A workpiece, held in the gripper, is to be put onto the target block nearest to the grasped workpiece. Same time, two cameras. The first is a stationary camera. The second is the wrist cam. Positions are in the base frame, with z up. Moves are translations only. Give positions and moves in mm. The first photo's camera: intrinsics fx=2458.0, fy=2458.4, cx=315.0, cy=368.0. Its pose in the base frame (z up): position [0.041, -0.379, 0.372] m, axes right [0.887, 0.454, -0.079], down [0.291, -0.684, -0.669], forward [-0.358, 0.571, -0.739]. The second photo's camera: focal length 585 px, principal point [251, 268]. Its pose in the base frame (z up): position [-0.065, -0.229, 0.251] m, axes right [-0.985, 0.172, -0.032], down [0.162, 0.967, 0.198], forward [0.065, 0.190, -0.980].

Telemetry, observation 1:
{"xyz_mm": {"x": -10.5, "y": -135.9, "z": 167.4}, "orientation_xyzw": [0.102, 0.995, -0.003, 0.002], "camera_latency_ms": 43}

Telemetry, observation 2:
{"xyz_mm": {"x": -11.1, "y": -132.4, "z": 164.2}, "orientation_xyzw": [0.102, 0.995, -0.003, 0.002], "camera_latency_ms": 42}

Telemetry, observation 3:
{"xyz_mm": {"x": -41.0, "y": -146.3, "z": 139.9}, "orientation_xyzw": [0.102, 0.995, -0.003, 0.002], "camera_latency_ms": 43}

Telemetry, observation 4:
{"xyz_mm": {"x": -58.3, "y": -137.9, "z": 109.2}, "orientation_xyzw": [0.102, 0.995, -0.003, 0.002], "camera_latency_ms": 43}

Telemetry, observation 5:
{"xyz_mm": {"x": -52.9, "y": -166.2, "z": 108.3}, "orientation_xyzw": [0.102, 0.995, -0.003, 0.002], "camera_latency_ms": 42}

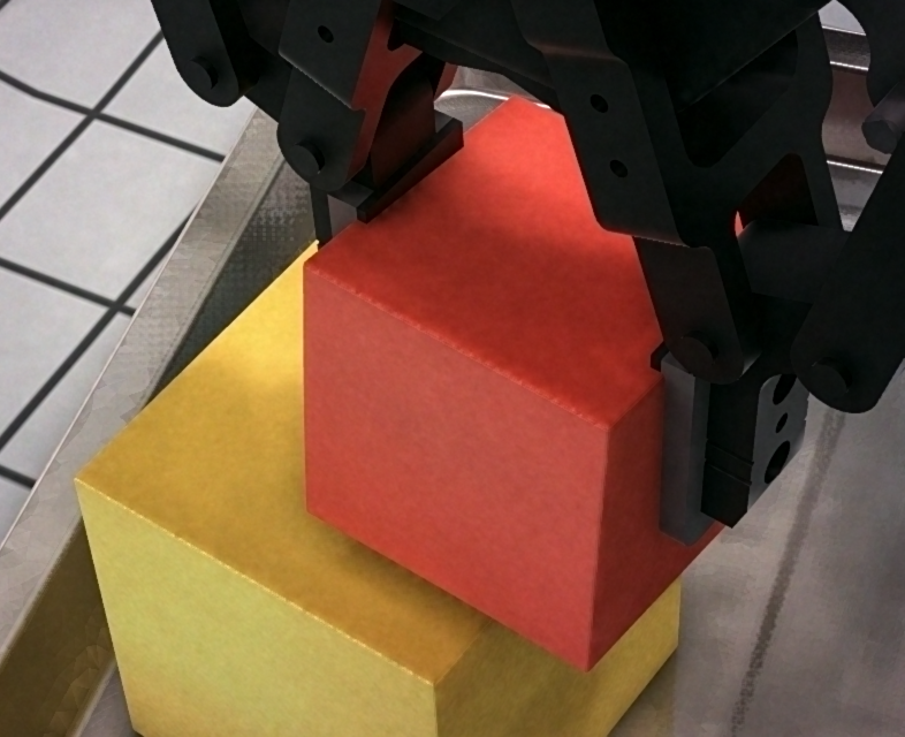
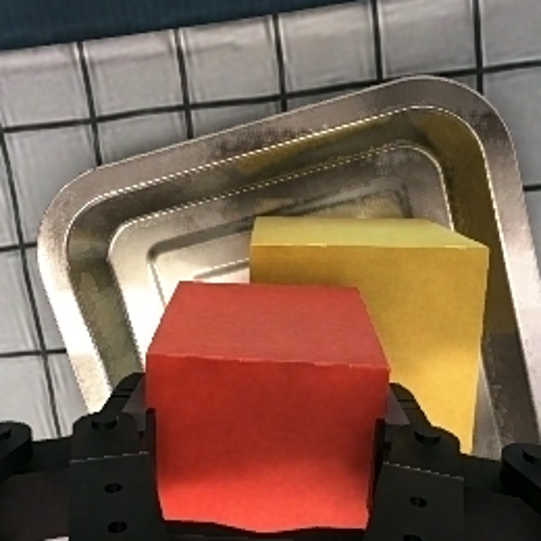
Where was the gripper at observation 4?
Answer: {"x": -58.3, "y": -137.9, "z": 109.2}

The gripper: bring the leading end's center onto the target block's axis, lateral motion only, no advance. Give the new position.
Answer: {"x": -81.4, "y": -161.0, "z": 108.3}
